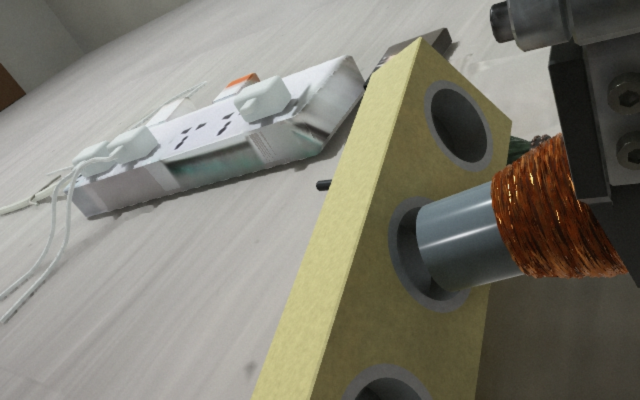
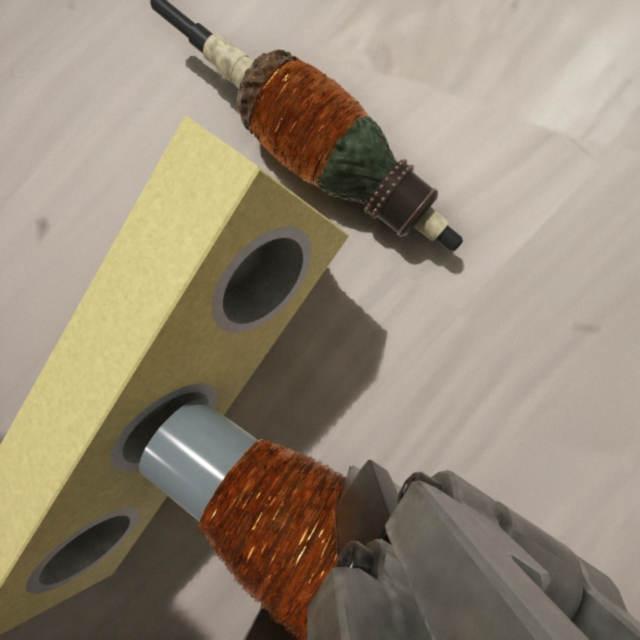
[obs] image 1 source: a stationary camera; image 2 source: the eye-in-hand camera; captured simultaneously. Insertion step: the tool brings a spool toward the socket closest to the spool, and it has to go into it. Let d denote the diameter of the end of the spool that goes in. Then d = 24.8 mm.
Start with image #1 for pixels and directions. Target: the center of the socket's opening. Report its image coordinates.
[432, 252]
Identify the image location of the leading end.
[441, 247]
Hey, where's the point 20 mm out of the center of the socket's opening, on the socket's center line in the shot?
[490, 231]
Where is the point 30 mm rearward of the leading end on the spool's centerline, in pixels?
[548, 214]
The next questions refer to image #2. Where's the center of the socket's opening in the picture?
[168, 427]
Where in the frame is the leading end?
[174, 436]
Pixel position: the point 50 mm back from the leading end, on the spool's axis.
[320, 549]
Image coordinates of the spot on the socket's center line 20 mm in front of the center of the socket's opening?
[209, 479]
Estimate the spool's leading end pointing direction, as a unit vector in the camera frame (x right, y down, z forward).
[-0.83, -0.50, 0.24]
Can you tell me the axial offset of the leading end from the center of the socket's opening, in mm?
3.7 mm
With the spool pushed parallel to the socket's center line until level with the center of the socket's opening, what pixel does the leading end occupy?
[167, 427]
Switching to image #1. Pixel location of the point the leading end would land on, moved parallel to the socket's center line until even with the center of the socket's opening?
[431, 250]
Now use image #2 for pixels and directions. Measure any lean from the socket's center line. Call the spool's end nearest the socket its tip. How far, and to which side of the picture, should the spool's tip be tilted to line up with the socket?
12° to the right
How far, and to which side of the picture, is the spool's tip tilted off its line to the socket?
12° to the left
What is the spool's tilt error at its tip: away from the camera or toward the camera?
The tip is off by 4° toward the camera.
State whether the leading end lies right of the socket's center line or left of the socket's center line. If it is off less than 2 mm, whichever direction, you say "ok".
ok
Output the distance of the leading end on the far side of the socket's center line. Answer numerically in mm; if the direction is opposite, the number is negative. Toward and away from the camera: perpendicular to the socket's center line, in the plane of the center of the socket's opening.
-0.6
